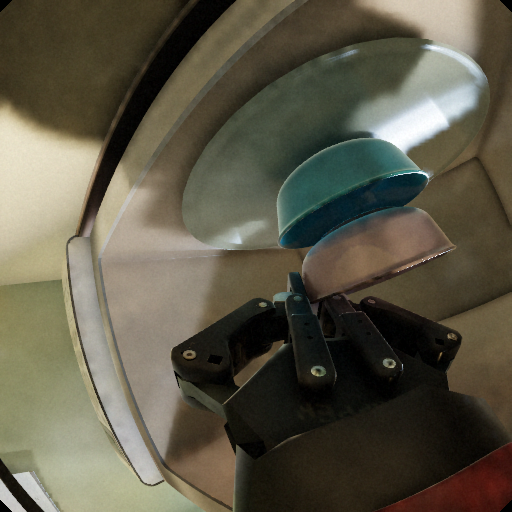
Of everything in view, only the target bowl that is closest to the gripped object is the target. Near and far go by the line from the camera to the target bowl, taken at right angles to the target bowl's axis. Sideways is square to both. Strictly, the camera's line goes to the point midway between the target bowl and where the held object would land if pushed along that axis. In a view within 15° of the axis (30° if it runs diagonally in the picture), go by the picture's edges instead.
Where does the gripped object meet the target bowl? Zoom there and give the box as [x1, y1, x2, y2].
[200, 120, 440, 360]
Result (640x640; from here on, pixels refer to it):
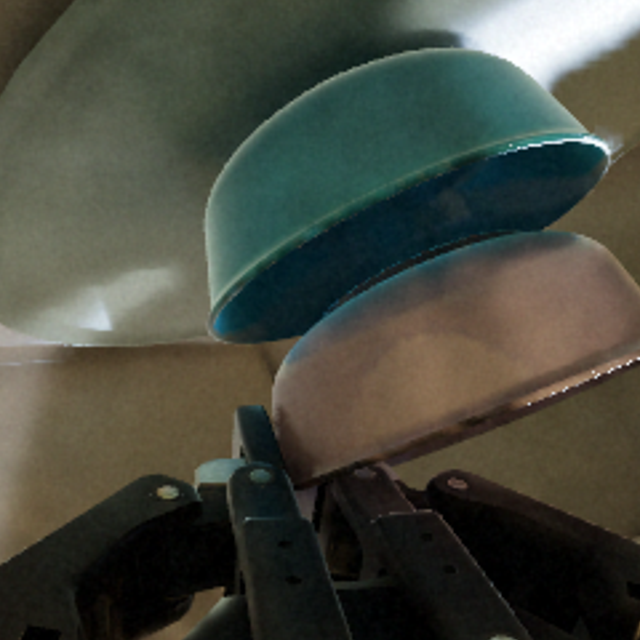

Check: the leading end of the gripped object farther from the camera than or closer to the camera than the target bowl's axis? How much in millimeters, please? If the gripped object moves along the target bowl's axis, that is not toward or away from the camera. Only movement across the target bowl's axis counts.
Hard to tell from this view: probably between 4.0 mm farther and 17.0 mm farther. I'd look again from closer, or from another side.

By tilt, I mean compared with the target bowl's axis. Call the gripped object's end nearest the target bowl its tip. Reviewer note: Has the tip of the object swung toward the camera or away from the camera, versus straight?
The tip has swung 5° away from the camera.
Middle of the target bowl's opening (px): (416, 257)
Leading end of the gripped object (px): (427, 288)
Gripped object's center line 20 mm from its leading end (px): (454, 356)
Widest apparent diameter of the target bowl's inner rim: 425 px
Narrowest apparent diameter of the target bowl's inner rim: 102 px
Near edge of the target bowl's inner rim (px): (388, 195)
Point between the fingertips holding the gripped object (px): (269, 437)
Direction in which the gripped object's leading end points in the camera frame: [-0.27, -0.92, 0.28]
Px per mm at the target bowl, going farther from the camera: 0.8
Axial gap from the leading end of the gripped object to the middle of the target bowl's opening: 7.1 mm
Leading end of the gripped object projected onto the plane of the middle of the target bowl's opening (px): (416, 264)
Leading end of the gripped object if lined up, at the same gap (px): (427, 282)
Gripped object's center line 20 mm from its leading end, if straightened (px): (455, 356)
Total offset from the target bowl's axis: 8.7 mm
